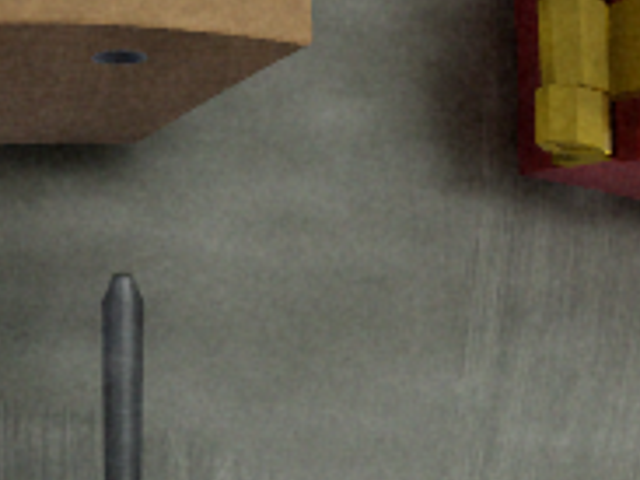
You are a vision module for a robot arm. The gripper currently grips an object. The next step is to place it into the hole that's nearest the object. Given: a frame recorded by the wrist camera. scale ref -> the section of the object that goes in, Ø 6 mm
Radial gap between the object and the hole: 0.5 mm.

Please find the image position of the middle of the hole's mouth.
(119, 57)
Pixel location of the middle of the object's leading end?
(122, 274)
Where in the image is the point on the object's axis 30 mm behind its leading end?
(122, 463)
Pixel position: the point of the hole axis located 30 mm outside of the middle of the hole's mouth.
(122, 259)
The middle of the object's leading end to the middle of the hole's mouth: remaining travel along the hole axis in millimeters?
32.2 mm
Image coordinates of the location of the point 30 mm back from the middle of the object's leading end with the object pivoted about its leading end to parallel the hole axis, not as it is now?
(125, 476)
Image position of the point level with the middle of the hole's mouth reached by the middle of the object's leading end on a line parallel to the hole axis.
(119, 58)
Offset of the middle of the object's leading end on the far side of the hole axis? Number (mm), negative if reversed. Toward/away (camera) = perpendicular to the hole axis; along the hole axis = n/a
0.3
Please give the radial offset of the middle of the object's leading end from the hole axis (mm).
0.3 mm
